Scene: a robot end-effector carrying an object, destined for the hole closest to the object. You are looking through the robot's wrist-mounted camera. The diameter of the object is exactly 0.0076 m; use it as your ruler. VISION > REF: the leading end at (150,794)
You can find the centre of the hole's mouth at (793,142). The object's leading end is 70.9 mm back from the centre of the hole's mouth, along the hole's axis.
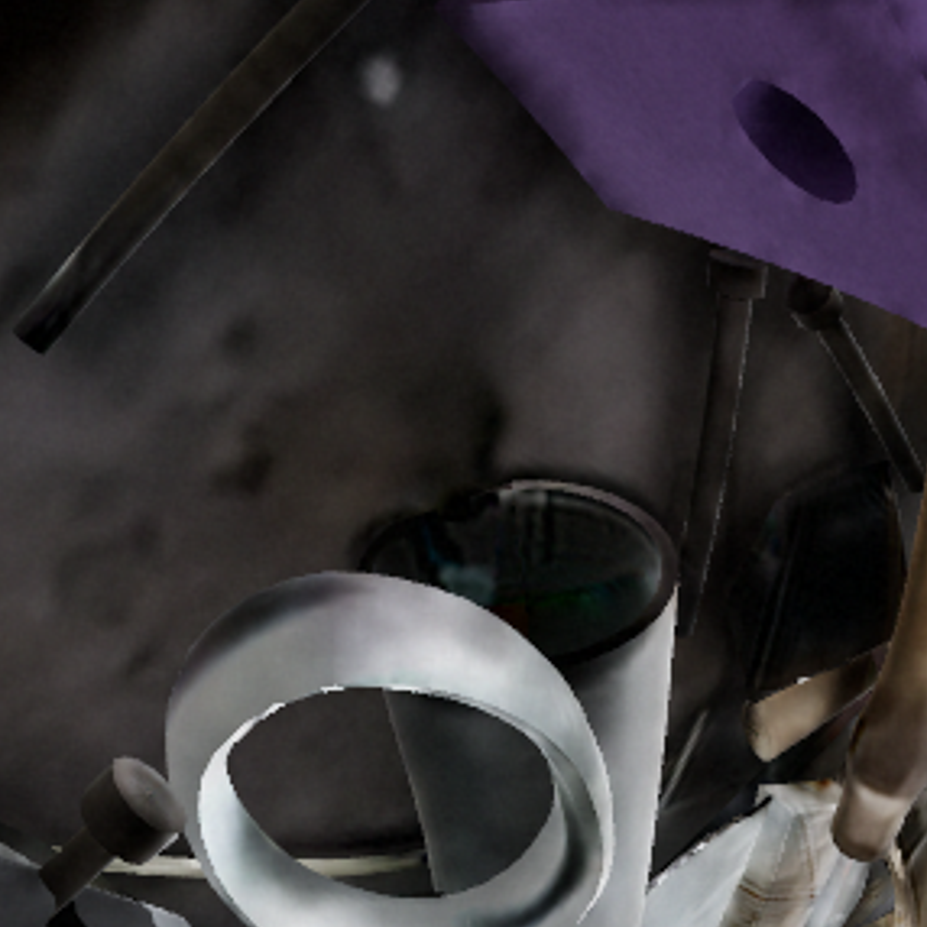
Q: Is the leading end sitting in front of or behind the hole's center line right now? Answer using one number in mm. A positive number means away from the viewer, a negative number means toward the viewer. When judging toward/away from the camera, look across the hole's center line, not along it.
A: -1.9
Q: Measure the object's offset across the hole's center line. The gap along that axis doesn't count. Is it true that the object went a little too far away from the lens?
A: No
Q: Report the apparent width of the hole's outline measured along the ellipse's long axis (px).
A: 163 px
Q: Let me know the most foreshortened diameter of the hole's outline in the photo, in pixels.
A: 66 px
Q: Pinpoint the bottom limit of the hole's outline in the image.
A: (851,201)
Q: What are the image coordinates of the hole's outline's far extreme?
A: (772,165)
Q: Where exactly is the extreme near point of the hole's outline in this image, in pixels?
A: (818,115)
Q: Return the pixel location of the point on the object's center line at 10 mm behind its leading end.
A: (73,867)
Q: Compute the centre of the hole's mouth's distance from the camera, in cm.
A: 8.0 cm
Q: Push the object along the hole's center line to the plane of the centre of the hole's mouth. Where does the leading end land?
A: (799,132)
